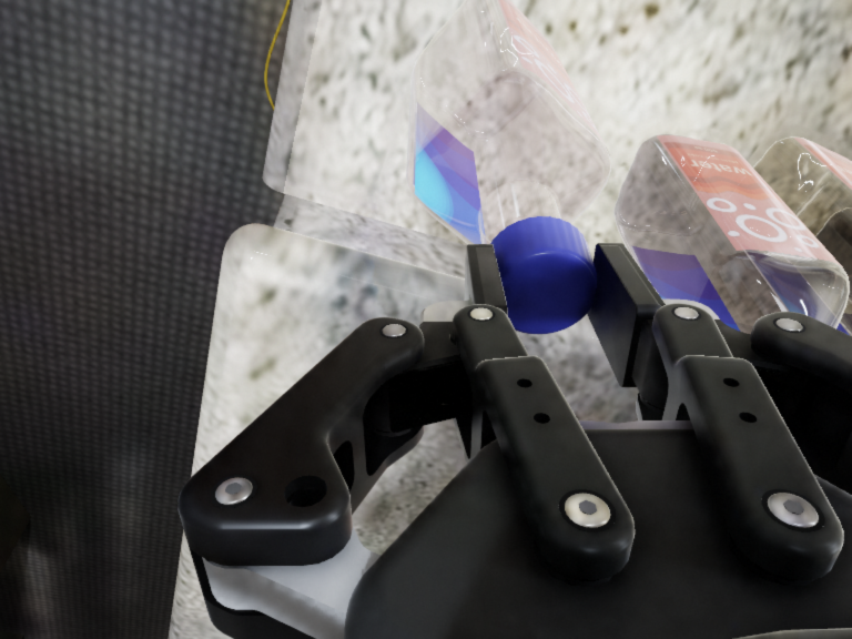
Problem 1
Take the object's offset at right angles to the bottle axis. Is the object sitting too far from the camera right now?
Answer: Yes
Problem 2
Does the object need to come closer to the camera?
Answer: Yes.
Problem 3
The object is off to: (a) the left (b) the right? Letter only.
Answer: b
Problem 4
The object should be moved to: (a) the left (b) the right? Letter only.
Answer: a
